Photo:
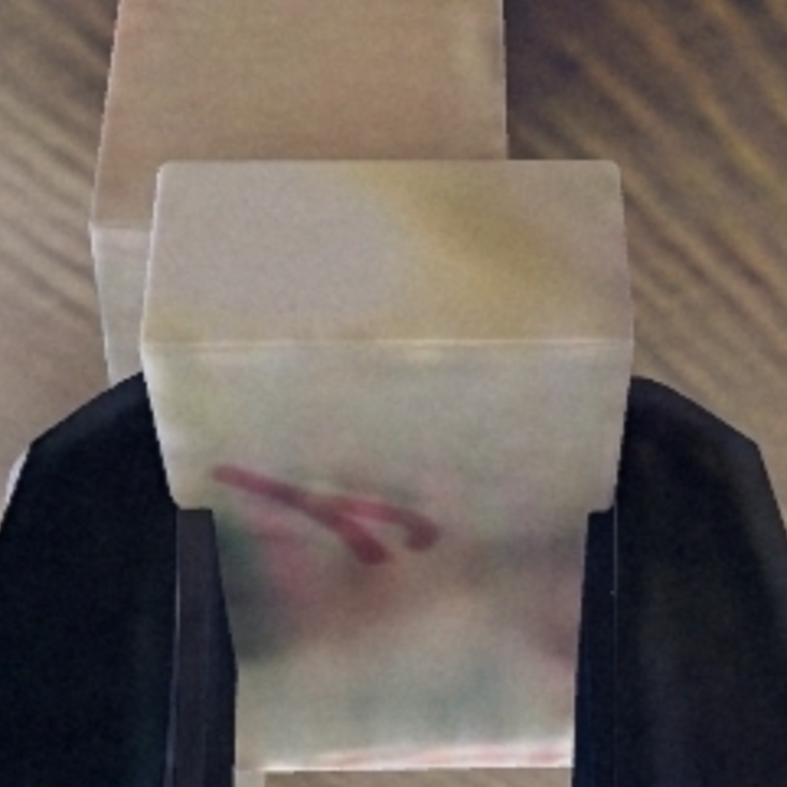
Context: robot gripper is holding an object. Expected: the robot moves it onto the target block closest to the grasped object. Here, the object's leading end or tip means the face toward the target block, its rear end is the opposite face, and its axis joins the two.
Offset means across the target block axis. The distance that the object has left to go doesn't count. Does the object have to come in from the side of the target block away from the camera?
Yes
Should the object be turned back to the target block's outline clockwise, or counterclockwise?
clockwise
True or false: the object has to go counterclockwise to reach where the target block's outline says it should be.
False.
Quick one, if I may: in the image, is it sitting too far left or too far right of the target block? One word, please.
right
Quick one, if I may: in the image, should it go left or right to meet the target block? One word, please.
left
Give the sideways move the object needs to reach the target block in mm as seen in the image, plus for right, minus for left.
-7.5 mm
